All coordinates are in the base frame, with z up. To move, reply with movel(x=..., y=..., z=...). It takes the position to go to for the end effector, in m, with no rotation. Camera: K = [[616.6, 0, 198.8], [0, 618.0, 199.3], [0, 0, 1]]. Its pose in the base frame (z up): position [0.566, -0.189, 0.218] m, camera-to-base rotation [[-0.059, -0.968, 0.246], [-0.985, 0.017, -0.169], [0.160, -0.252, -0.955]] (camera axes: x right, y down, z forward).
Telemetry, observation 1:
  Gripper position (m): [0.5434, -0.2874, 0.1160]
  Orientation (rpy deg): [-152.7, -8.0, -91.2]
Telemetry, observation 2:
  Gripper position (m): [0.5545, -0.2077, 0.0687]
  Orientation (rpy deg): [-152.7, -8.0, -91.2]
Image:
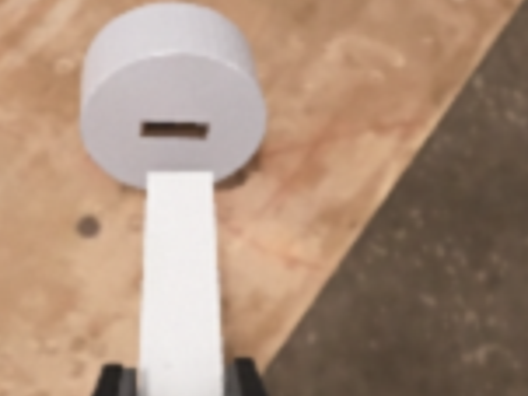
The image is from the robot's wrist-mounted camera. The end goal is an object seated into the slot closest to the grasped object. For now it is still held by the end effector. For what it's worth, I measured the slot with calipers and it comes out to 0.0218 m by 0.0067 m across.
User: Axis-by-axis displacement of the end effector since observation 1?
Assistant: [0.0111, 0.0797, -0.0473]
